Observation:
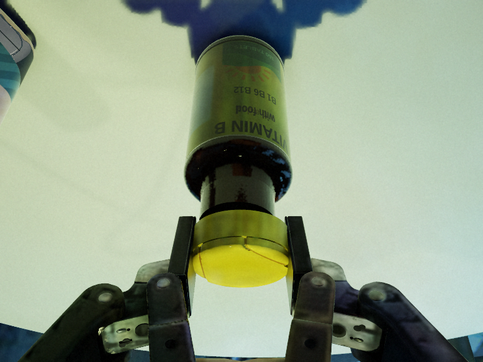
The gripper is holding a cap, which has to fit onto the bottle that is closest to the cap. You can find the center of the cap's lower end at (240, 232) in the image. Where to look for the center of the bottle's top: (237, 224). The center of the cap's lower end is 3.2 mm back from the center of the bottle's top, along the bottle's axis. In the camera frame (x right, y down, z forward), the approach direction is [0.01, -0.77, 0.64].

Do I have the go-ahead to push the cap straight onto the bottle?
Not yet. Tilt the cap's tail end 6 degrees toward the camera, pivoting on its leading end. Shift the cap 0.15 cm left. Then guide it straight on.

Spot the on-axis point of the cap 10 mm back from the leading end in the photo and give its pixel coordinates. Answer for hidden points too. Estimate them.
(240, 255)

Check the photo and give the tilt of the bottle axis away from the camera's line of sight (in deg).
56 degrees

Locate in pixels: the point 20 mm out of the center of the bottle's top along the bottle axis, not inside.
(236, 267)

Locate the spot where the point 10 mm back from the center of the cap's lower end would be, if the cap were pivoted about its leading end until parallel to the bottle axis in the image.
(240, 254)

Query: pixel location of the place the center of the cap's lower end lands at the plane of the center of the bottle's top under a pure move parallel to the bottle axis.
(241, 226)
